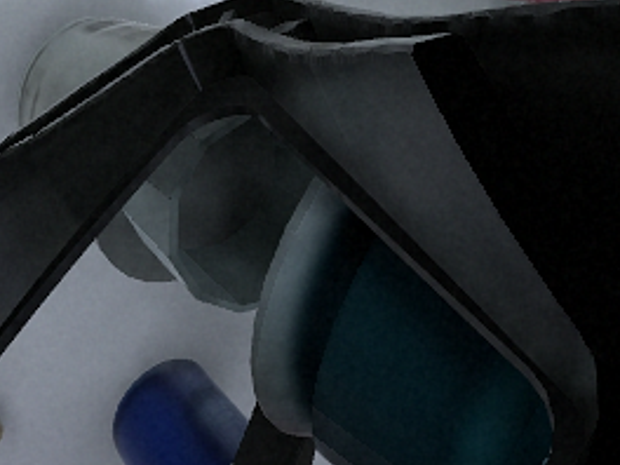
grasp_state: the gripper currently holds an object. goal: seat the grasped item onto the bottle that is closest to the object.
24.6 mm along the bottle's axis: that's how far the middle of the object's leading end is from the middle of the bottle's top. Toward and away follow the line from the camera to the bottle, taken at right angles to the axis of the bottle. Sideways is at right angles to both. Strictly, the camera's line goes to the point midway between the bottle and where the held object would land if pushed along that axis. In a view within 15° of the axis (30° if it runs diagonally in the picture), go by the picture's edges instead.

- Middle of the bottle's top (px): (270, 213)
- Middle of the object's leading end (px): (403, 264)
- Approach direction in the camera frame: [-0.61, -0.26, 0.74]
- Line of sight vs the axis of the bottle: 40°
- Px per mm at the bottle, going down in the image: 7.3
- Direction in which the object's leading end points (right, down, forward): [-0.62, -0.26, 0.74]
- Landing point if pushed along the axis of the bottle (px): (273, 191)
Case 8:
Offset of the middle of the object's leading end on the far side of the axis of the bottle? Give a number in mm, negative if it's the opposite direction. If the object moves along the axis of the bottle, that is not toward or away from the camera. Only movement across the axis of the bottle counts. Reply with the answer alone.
-1.6
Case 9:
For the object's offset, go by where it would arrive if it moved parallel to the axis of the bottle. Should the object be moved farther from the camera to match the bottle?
Yes
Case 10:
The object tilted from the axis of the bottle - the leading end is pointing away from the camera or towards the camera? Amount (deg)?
0°
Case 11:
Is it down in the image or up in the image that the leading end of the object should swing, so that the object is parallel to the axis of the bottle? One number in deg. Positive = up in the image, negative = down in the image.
0
